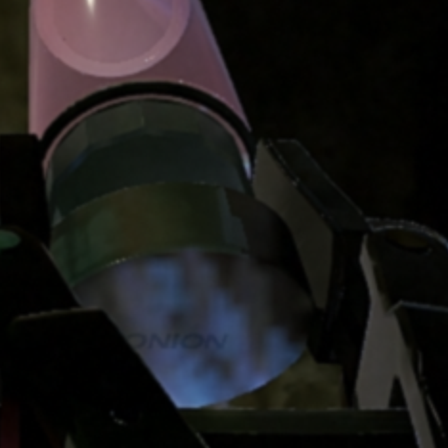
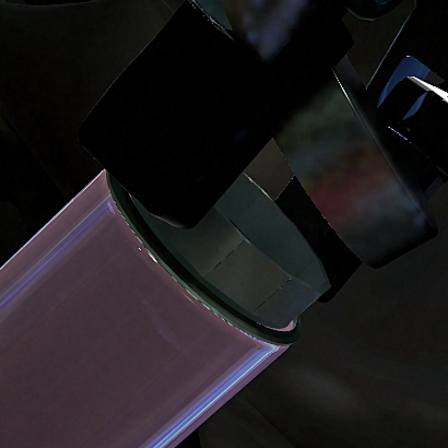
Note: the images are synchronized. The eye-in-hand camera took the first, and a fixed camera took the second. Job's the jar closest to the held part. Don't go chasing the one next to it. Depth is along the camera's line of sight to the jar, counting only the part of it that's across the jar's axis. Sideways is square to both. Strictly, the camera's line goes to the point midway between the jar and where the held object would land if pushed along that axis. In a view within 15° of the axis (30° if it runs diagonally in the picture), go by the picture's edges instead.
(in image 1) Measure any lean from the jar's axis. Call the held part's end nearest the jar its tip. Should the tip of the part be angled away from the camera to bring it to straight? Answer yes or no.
yes
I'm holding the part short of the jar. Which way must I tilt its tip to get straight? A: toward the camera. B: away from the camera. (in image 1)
B
